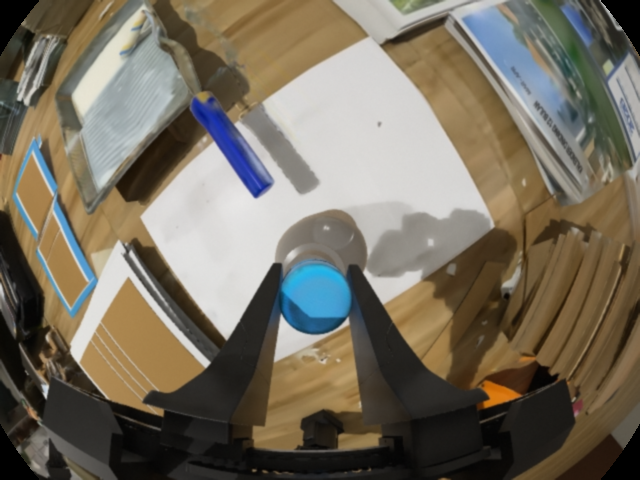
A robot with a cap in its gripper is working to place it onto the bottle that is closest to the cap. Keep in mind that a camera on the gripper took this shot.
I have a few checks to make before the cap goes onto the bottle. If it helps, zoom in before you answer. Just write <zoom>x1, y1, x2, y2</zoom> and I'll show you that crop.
<zoom>260, 240, 390, 370</zoom>
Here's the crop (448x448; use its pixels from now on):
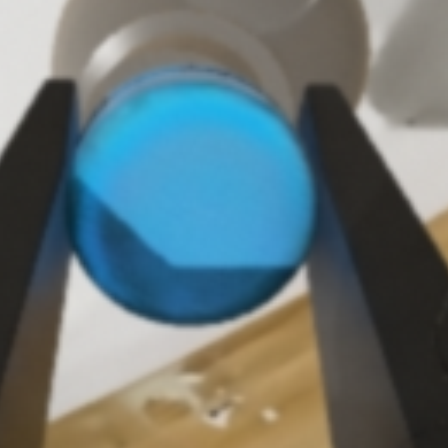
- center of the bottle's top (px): [171, 137]
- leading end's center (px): [188, 180]
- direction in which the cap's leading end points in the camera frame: [-0.07, -0.03, 1.00]
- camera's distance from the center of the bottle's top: 12.6 cm
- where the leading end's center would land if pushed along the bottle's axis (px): [192, 162]
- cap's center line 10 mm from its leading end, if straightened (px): [181, 211]

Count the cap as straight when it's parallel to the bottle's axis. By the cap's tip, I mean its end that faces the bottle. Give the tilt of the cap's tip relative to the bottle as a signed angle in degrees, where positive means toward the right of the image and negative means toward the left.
-5.3°

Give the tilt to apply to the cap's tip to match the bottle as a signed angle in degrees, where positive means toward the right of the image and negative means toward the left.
+5.3°

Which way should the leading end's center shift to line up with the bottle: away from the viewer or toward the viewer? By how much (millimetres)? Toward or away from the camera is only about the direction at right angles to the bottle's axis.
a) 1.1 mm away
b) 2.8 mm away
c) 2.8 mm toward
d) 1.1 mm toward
c

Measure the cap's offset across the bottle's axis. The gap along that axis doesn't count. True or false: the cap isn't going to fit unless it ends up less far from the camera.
True

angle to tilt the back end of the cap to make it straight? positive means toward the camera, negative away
-11.4°
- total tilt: 12.6°
